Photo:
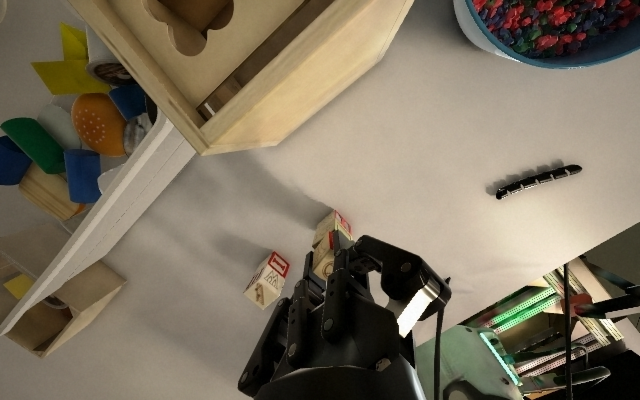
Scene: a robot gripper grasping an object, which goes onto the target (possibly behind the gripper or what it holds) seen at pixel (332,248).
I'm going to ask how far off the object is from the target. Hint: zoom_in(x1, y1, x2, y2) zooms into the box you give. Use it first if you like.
zoom_in(280, 200, 380, 300)
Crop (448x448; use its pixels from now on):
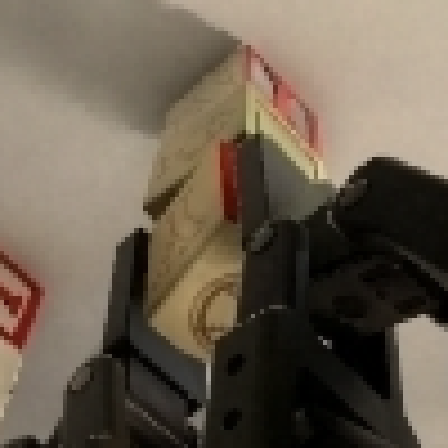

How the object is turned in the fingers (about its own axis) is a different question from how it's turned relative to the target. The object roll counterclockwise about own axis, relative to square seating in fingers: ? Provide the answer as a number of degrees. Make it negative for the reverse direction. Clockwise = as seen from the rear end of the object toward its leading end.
14

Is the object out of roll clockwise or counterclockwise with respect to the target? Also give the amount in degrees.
15° counterclockwise

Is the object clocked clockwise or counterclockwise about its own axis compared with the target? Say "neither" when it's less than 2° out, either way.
Counterclockwise

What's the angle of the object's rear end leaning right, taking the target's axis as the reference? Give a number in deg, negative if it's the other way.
4

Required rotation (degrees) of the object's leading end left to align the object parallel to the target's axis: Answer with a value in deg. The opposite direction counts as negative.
-4
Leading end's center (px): [236, 220]
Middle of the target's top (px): [235, 216]
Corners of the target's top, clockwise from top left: [139, 209], [245, 128], [333, 223], [227, 299]
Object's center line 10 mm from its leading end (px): [239, 246]
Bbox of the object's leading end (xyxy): [143, 136, 331, 298]
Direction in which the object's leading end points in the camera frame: [0.01, -0.34, 0.94]
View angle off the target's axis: 30°
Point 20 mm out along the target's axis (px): [233, 266]
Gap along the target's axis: 2 mm
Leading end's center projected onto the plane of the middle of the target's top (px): [237, 214]
